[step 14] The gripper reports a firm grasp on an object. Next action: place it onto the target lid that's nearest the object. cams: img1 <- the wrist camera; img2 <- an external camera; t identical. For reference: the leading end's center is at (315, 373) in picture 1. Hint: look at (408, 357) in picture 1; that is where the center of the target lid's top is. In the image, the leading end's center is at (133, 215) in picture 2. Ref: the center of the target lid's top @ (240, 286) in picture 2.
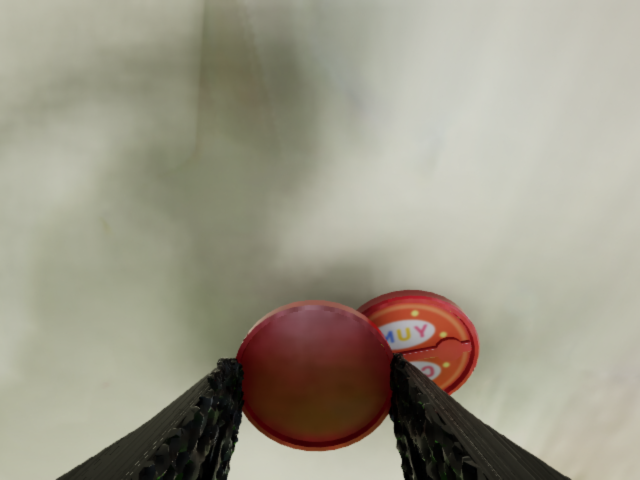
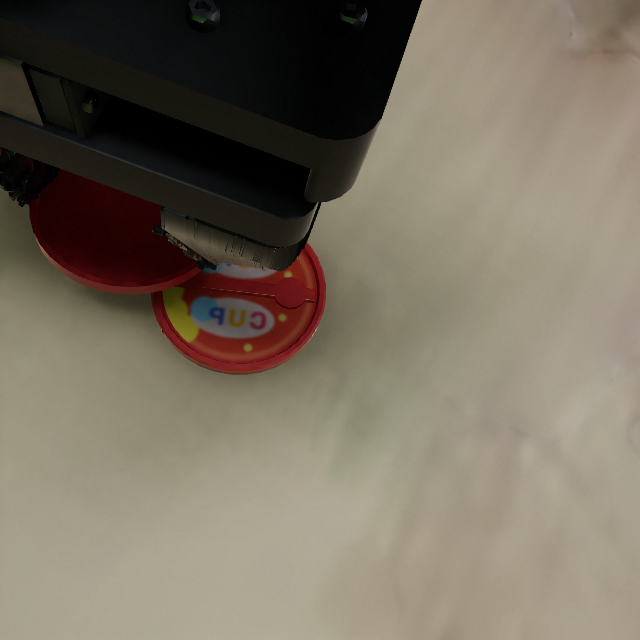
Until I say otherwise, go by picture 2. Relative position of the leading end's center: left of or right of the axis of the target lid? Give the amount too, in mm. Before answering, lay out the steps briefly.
Leading end at (133, 215), target lid at (240, 286)
Gap along the axis ≈ 12.0 mm
Pushed straight on, it lands at (139, 236)
Its miss has a component of 93.3 px left
Scale that way ≈ 3.55 px/mm
Offset = 93.3 / 3.55 = 26.3 mm
Answer: Left, 26.3 mm
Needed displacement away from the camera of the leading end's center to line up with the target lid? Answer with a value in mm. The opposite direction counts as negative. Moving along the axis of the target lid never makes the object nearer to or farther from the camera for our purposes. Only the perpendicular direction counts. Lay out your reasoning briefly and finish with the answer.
Picture 2: leading end at (133, 215), target lid at (240, 286)
Picture 1: leading end at (315, 373), target lid at (408, 357)
Let g be the gap along the axis, d the offset away from picture 2's camera, and s the offset to the right in picture 2
s ≈ -26.2 mm
In picture 2 it looks 17.6 mm out along the axis: 0.39 g + 0.91 d + 0.17 s = 17.6
In picture 1 it looks -2.4 mm out along the axis: 0.69 g - 0.71 d - 0.12 s = -2.4
Solving: g = 11.7 mm, d = 19.2 mm
Answer: -19.2
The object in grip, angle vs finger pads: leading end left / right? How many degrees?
Right, 1°
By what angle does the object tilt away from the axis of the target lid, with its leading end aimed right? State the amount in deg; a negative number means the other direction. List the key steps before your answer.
Leading end at (133, 215)
10 mm back along its center line: (130, 191)
If it were straight, that would be at (127, 196)
The difference has a component of 3.6 px right
At about 4.06 px/mm, that's 3.6 / 4.06 = 0.9 mm
Its back end leans asin(0.9 / 10) = 5° that way, so its leading end points left
Answer: -5
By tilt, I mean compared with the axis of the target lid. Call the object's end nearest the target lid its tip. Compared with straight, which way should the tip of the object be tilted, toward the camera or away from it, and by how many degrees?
Away from the camera, 8°
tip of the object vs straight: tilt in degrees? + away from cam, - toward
-8°
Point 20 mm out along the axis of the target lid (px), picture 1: (424, 406)
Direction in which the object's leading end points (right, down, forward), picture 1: [0.02, -0.20, 0.98]
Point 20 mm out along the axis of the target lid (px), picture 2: (241, 255)
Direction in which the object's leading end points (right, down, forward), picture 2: [-0.19, 0.47, 0.86]
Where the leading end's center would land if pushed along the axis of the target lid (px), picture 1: (317, 347)
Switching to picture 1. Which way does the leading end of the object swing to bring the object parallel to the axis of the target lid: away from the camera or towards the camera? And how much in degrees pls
Towards, 9°
